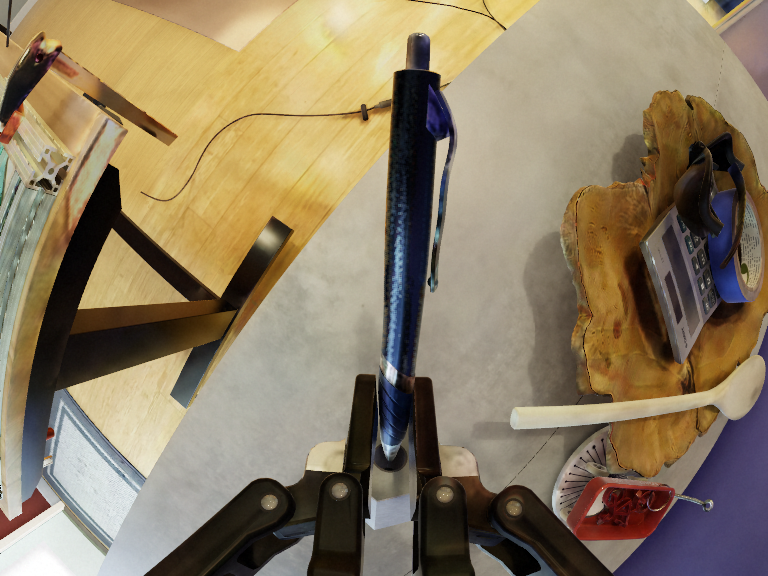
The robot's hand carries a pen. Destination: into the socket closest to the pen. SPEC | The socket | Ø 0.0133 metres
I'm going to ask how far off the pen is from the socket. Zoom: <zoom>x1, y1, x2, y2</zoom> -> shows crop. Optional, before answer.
<zoom>320, 390, 420, 490</zoom>
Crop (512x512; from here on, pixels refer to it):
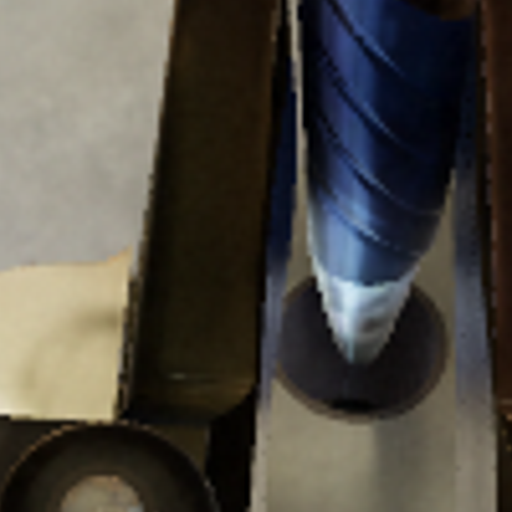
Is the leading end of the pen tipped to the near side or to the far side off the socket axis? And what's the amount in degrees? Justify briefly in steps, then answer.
If it were straight, the pen would be seen about 27° from end-on
It's seen about 35° from end-on
Its rear end leans 35 - 27 = 8° to the far side, so its leading end points to the near side
Answer: 8° to the near side
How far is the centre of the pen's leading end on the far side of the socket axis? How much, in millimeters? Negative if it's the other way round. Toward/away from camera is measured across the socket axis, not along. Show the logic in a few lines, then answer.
Leading end at (359, 351), socket at (357, 342)
Gap along the axis ≈ 1.5 mm
Pushed straight in, it lands at (358, 359)
Its miss has a component of 16.8 px to the near side
Scale that way ≈ 10.47 px/mm
Offset = 16.8 / 10.47 = 1.6 mm
Answer: -1.6
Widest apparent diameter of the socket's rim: 163 px
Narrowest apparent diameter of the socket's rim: 138 px
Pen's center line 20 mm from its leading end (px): (373, 200)
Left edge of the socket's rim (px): (276, 332)
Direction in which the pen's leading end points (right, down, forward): [-0.04, 0.89, 0.45]
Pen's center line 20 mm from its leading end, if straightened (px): (375, 229)
